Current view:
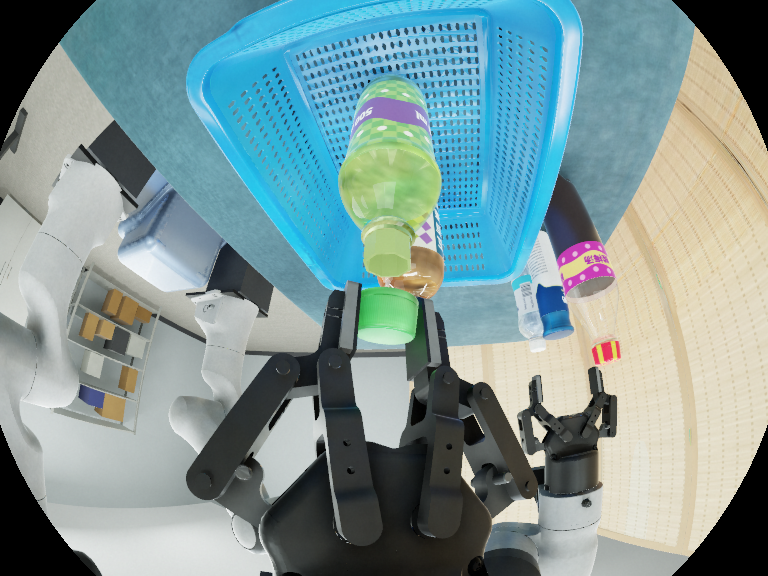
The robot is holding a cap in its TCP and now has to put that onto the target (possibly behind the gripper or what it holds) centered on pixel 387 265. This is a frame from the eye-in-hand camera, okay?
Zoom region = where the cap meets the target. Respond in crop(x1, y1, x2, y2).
crop(320, 200, 480, 360)
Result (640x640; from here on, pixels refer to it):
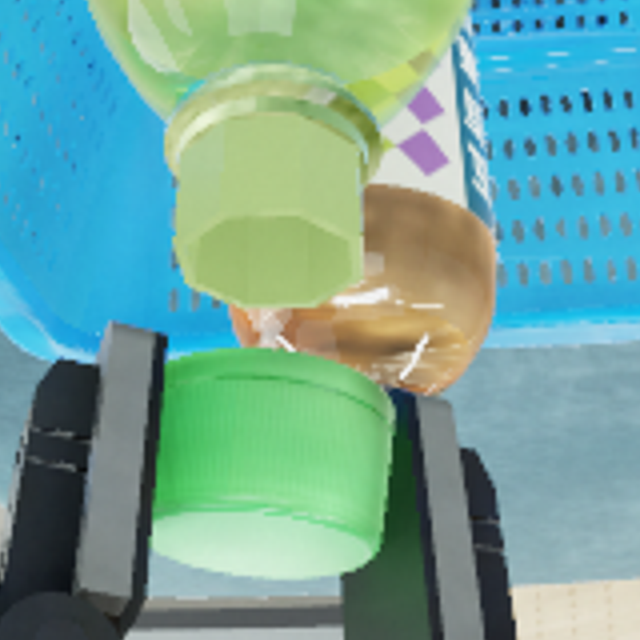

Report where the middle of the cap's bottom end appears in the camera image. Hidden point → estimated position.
(268, 403)

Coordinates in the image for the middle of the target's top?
(270, 263)

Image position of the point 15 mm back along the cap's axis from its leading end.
(256, 519)

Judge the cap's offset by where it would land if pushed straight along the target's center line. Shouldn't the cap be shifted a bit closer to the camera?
Yes

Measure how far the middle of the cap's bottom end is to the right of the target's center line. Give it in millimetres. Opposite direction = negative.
0

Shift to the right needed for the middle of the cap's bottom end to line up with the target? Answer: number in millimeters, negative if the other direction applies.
0

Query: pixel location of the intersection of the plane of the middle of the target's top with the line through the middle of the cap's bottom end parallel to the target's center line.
(272, 273)

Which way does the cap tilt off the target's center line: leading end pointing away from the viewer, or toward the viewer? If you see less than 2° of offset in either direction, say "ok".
ok

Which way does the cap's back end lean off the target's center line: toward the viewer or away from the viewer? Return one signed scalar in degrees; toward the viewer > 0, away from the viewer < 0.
-1

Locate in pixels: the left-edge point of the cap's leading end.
(144, 392)

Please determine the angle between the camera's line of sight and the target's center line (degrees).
58°

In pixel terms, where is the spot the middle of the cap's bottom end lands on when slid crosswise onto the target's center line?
(265, 394)

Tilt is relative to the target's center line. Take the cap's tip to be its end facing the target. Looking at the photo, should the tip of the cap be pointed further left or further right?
It should be pointed further left.

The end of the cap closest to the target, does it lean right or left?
It leans right.
